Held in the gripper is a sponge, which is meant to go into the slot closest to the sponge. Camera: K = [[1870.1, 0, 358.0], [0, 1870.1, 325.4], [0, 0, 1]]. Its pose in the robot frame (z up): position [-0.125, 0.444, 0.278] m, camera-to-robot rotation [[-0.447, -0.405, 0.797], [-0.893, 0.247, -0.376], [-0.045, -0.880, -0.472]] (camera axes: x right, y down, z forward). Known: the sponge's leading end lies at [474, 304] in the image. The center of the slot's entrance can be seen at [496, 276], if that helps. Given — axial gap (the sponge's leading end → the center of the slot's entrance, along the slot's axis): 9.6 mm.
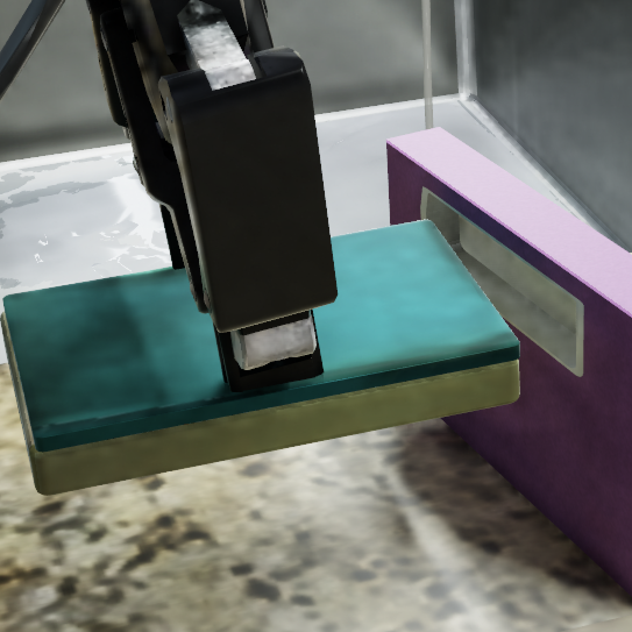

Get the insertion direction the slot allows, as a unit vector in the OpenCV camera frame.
[0.90, -0.24, 0.36]
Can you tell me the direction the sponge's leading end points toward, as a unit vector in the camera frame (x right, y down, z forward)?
[0.96, -0.18, 0.20]
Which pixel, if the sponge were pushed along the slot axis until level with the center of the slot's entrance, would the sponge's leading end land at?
[506, 295]
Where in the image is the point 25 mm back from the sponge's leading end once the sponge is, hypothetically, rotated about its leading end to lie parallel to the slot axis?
[385, 328]
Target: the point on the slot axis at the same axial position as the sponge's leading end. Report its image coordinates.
[463, 284]
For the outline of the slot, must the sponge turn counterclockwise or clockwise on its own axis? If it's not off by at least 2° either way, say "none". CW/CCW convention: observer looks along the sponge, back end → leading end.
none
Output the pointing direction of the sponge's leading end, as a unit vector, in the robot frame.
[-0.20, -0.98, 0.02]
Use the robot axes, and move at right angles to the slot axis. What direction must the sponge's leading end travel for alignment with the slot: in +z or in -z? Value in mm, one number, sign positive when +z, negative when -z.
3.2
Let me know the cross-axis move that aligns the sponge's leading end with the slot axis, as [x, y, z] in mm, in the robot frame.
[5.4, -0.1, 3.2]
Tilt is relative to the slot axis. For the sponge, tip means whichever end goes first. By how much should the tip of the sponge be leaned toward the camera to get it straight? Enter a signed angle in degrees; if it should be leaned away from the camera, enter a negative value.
-10°
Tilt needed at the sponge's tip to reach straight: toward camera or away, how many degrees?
Away, 10°
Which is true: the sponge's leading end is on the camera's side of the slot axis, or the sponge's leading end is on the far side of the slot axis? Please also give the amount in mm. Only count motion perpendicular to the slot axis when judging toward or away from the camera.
3.0 mm to the camera's side
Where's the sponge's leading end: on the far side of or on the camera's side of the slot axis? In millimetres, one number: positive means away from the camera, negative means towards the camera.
-3.0
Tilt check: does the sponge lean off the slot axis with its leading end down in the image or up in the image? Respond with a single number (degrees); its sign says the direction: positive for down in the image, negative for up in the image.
4
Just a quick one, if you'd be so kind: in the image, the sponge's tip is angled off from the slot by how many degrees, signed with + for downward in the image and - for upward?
+4°
